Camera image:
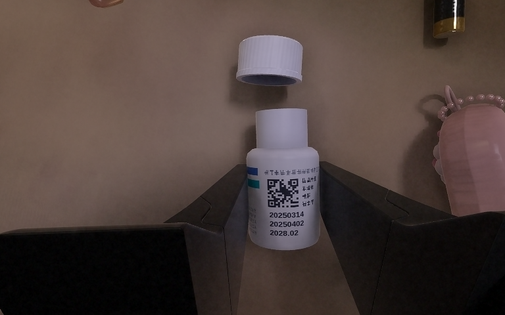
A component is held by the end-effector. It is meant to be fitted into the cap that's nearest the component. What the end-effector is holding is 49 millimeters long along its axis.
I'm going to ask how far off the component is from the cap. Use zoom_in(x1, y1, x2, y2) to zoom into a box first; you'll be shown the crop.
zoom_in(160, 20, 410, 270)
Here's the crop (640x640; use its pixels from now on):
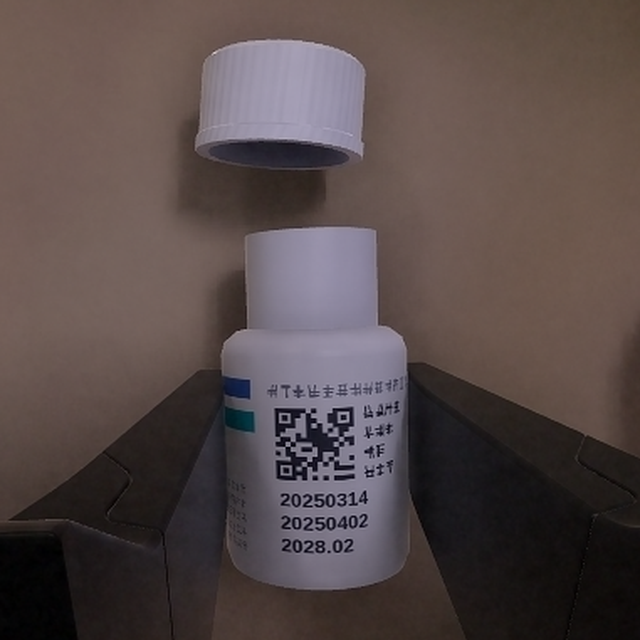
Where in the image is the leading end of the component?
(309,234)
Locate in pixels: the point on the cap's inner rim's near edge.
(277,141)
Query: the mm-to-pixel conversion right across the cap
6.7
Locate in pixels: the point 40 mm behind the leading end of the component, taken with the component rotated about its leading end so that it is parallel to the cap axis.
(291,501)
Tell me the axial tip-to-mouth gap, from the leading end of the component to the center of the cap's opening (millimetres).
12 mm
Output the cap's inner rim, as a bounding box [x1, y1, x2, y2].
[207, 141, 349, 167]
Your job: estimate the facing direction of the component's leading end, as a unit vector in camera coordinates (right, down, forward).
[-0.03, -1.00, -0.07]
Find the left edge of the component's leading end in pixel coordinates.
(244,237)
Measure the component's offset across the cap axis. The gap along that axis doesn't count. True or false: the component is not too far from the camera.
True
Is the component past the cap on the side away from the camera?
No
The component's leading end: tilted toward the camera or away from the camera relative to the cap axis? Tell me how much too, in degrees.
Away, 1 degree
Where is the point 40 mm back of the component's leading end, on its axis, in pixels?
(316,504)
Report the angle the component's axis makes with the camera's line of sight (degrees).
85 degrees
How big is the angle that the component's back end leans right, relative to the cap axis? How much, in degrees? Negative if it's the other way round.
+5
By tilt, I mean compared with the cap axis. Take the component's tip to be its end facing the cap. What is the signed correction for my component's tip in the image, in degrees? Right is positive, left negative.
5°
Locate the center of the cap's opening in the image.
(278,155)
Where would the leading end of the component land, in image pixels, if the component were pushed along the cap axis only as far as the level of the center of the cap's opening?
(315,153)
